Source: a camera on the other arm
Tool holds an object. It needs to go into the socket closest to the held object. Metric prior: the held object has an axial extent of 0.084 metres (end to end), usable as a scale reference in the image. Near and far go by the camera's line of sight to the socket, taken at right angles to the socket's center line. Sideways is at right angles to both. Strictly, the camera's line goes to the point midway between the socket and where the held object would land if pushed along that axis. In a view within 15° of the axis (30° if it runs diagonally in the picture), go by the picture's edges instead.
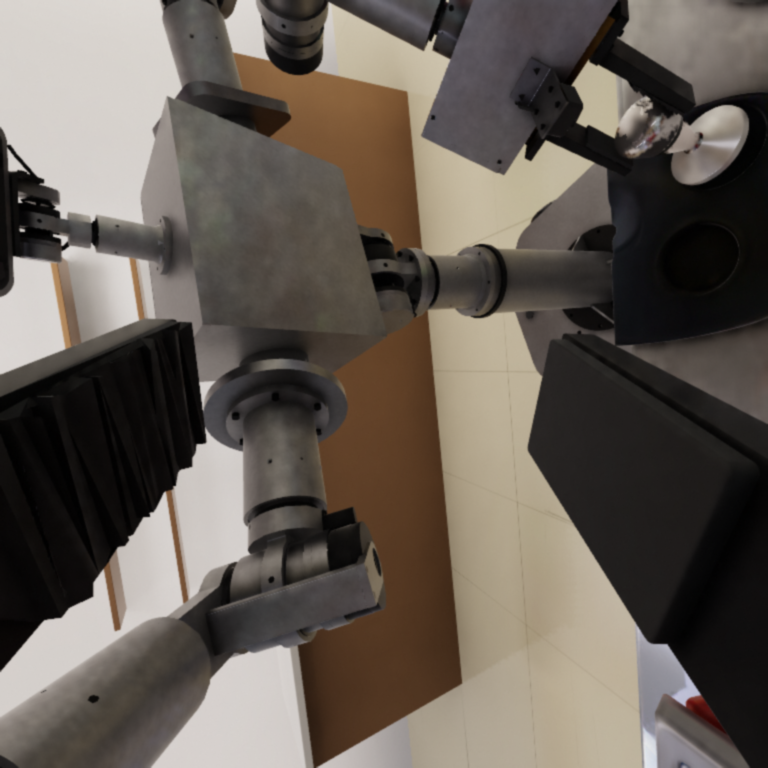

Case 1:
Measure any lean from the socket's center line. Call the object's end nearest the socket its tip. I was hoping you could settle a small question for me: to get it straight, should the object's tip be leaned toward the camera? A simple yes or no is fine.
No
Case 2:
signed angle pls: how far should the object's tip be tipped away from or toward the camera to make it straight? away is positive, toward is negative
+14°
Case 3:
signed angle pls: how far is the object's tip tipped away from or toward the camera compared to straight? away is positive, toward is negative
-14°
